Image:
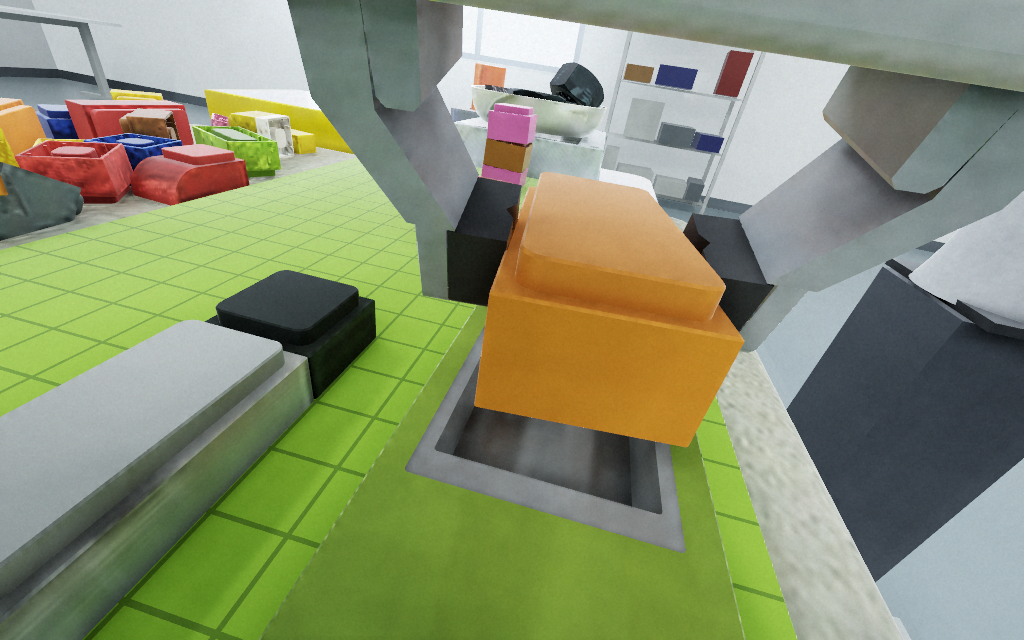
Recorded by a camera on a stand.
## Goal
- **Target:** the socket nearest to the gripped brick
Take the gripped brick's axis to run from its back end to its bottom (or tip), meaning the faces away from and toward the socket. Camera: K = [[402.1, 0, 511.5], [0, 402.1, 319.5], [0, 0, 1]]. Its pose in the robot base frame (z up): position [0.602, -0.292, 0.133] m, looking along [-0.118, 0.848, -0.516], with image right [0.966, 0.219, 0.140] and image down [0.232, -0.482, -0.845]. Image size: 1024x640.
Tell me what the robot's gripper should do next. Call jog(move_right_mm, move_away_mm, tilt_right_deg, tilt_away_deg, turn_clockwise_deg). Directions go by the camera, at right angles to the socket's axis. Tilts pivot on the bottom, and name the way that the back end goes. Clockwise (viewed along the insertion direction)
jog(0.4, -0.1, 0, -1, 6)
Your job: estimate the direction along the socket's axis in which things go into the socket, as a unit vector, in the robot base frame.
[0.00, 0.00, -1.00]
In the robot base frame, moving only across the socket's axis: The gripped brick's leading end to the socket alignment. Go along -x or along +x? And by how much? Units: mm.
0.4 mm +x
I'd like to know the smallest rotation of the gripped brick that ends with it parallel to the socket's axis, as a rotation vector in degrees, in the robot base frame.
[1, 0, 0]
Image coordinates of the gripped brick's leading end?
(575, 320)
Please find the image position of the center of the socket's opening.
(567, 357)
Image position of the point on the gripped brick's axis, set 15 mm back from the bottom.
(592, 254)
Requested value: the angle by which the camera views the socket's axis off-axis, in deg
55
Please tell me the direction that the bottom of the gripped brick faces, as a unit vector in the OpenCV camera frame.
[-0.15, 0.85, 0.50]
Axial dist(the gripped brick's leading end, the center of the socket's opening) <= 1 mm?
No
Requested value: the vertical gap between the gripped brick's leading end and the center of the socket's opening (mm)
9.7
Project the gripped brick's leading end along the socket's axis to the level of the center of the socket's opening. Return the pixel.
(565, 356)
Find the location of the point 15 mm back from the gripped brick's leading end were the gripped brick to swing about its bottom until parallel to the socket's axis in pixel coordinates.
(592, 255)
